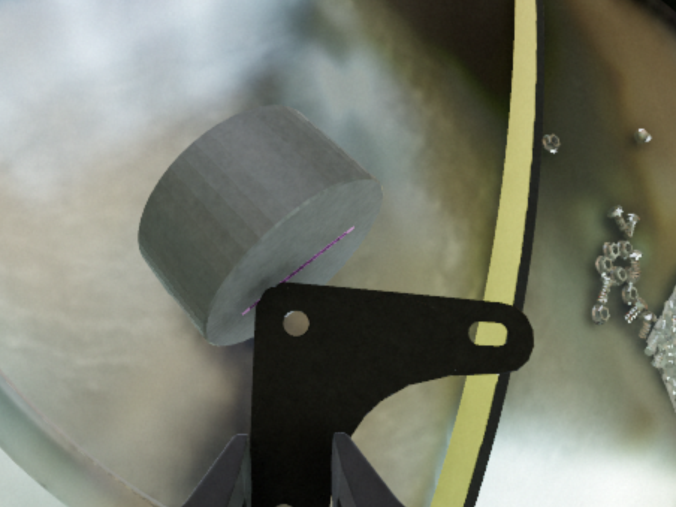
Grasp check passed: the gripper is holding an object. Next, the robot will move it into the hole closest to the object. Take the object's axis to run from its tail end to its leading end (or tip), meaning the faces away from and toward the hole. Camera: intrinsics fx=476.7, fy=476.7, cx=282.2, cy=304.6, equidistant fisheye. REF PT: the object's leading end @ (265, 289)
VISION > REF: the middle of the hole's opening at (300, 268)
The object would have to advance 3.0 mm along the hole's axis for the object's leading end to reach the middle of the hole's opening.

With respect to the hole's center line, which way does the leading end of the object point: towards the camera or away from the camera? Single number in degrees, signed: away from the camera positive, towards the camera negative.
-6.5
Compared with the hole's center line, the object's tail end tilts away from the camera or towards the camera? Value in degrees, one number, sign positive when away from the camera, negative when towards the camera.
6.5
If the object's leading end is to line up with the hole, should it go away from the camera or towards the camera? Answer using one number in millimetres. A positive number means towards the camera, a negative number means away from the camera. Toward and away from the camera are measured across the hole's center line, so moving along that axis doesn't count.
-15.2
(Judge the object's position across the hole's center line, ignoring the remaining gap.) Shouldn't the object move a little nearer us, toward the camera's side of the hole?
No
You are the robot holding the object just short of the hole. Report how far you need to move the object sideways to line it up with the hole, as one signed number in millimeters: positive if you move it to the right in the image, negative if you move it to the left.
+10.5 mm
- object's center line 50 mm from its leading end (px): (400, 438)
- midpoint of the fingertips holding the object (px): (291, 452)
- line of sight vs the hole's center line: 72.1°
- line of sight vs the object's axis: 77.7°
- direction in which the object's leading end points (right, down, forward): [-0.66, -0.73, 0.17]
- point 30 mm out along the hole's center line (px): (372, 347)
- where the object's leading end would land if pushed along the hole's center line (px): (258, 281)
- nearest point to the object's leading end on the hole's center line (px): (306, 276)
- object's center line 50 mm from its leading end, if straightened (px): (401, 442)
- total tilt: 6.5°
